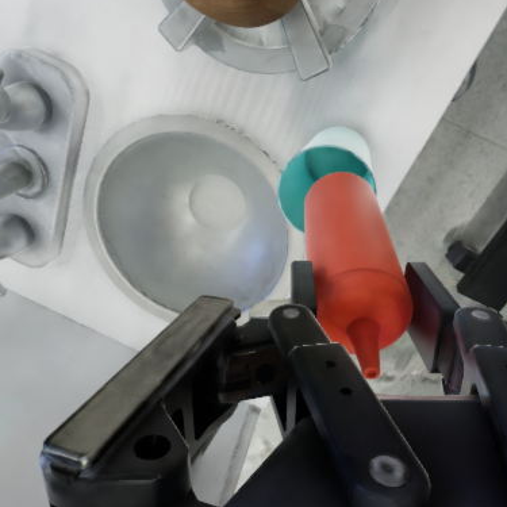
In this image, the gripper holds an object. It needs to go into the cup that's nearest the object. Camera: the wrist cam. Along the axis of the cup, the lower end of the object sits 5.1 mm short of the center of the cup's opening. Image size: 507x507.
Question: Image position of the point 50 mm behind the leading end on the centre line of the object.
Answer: [349, 259]
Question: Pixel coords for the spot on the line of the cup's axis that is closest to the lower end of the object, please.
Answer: [324, 198]
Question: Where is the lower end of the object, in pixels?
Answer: [339, 204]
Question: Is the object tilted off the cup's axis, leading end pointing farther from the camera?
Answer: no
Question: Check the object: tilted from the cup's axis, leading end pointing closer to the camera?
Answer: yes
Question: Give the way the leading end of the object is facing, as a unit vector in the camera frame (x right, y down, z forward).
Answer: [0.06, -0.55, 0.83]
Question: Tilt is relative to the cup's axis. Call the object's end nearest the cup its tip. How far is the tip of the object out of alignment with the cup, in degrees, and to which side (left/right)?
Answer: 10 degrees, left
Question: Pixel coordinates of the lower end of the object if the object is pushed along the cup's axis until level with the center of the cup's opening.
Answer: [340, 200]
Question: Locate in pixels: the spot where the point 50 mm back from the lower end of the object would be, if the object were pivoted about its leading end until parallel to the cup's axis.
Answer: [329, 248]
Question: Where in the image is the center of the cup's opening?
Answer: [325, 194]
